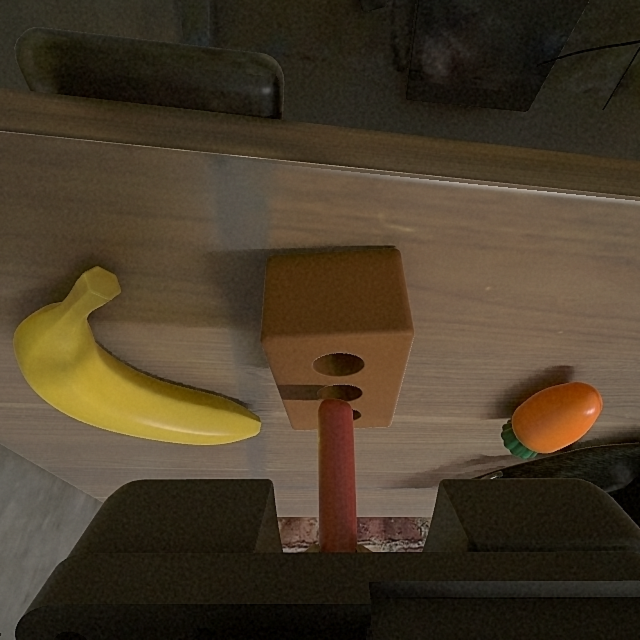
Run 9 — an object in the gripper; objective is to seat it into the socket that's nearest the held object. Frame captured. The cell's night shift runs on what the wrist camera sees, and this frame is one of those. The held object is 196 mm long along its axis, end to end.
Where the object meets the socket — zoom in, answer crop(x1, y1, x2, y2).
crop(170, 340, 420, 590)
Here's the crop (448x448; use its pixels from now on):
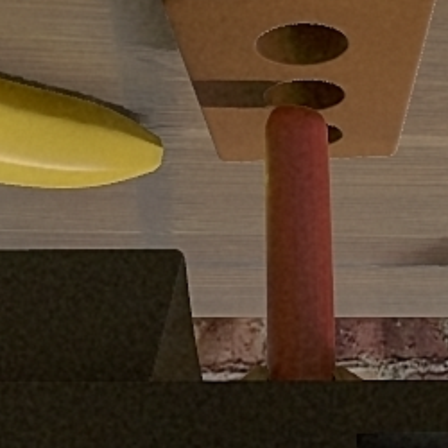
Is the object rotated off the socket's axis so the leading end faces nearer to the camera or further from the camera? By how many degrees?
4 degrees further
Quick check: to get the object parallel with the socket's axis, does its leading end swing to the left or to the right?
Left
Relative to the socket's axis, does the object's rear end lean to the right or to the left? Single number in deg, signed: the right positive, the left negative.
-5
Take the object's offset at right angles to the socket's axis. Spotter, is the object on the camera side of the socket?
Yes
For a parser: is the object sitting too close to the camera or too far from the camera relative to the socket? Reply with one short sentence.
It is too close to the camera.
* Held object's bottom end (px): [295, 110]
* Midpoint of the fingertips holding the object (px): [295, 386]
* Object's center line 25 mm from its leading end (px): [289, 212]
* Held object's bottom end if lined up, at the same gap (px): [304, 112]
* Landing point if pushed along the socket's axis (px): [294, 93]
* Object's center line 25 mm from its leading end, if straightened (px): [299, 215]
